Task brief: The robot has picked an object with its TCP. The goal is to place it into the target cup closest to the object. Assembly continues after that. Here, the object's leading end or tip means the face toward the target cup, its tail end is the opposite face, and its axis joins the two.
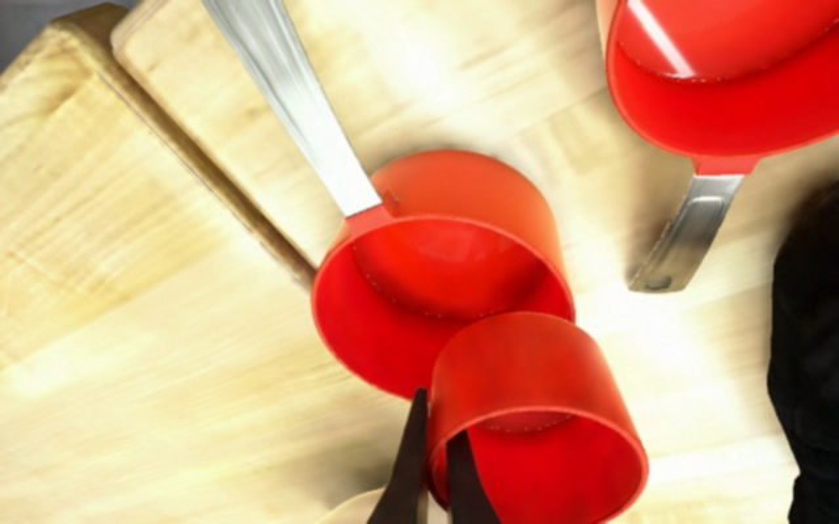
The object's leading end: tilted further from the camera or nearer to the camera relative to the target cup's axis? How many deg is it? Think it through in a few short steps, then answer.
Leading end at (517, 373)
30 mm back along its center line: (530, 461)
If it were straight, that would be at (522, 467)
The difference has a component of 5.9 px nearer to the camera
At about 2.17 px/mm, that's 5.9 / 2.17 = 2.7 mm
Its tail end leans asin(2.7 / 30) = 5° that way, so its leading end points further from the camera
=> 5° further

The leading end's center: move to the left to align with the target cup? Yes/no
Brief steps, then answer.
Leading end at (517, 373), target cup at (439, 325)
Gap along the axis ≈ 17.3 mm
Pushed straight in, it lands at (515, 332)
Its miss has a component of 77.0 px to the right
Scale that way ≈ 3.04 px/mm
Offset = 77.0 / 3.04 = 25.3 mm
=> Yes

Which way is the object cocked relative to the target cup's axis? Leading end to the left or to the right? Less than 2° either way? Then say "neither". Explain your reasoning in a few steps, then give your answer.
Leading end at (517, 373)
30 mm back along its center line: (530, 461)
If it were straight, that would be at (522, 467)
The difference has a component of 6.9 px to the right
At about 4.07 px/mm, that's 6.9 / 4.07 = 1.7 mm
Its tail end leans asin(1.7 / 30) = 3° that way, so its leading end points to the left
=> Left
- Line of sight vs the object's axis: 46°
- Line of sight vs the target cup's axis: 45°
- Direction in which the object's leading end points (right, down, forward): [0.07, -0.54, 0.84]
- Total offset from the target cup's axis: 25.3 mm
